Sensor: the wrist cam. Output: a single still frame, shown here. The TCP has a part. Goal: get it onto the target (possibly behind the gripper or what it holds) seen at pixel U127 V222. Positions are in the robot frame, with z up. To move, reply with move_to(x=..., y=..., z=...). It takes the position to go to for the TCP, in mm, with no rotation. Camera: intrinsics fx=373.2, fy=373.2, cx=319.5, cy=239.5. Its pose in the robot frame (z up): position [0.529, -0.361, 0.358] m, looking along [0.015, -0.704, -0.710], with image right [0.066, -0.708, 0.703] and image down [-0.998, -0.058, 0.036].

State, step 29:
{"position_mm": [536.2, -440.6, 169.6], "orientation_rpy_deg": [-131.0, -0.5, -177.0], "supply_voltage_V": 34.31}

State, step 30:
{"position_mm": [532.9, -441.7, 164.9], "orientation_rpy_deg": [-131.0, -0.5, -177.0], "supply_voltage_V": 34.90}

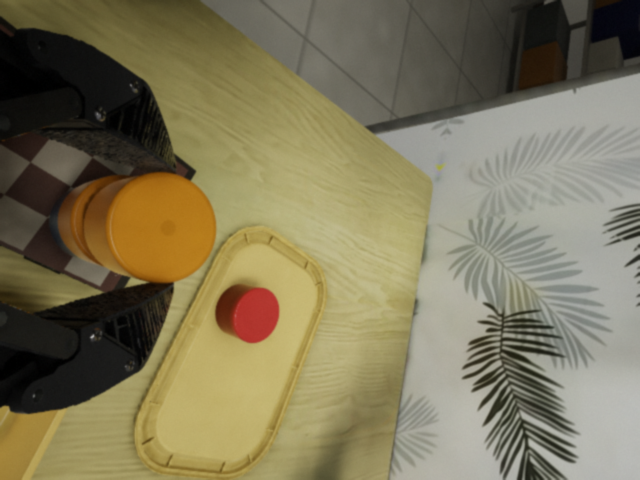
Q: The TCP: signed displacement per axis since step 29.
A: [-3.3, -1.1, -4.7]
